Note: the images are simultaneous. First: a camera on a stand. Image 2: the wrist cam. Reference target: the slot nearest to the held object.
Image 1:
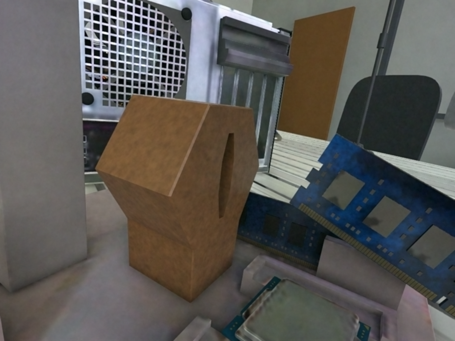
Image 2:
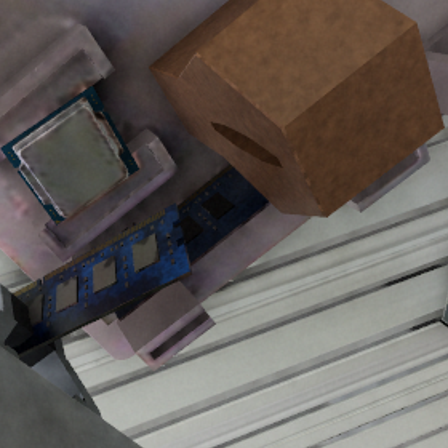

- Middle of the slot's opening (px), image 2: (243, 142)
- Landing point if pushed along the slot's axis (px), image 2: (269, 168)
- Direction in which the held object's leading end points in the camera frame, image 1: [-0.78, -0.55, 0.30]

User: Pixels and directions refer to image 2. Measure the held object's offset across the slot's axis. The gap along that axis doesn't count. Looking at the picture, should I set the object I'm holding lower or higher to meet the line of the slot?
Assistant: higher

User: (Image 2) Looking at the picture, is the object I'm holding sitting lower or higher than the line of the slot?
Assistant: lower
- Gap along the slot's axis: 31.0 mm
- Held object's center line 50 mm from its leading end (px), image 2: (50, 305)

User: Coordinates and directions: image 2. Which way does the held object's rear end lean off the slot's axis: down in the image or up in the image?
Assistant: Up

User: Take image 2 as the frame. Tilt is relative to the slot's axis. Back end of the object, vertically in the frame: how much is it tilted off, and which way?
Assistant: 10°, up
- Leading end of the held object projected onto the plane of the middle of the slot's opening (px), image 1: (236, 152)
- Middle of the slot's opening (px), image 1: (226, 177)
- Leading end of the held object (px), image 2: (183, 236)

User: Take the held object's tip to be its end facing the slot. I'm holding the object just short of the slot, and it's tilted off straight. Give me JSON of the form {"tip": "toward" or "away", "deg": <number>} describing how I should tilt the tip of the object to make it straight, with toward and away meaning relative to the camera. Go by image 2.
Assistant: {"tip": "away", "deg": 20}
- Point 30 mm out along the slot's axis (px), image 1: (298, 198)
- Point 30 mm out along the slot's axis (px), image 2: (162, 206)
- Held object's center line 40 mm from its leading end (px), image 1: (424, 241)

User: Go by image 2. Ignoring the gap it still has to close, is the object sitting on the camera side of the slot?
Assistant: Yes

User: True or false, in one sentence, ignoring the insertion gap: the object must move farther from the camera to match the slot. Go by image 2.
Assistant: True, it must move farther from the camera.
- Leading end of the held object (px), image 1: (311, 169)

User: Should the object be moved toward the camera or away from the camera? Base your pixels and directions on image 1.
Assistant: toward the camera

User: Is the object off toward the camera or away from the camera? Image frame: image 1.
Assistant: away from the camera
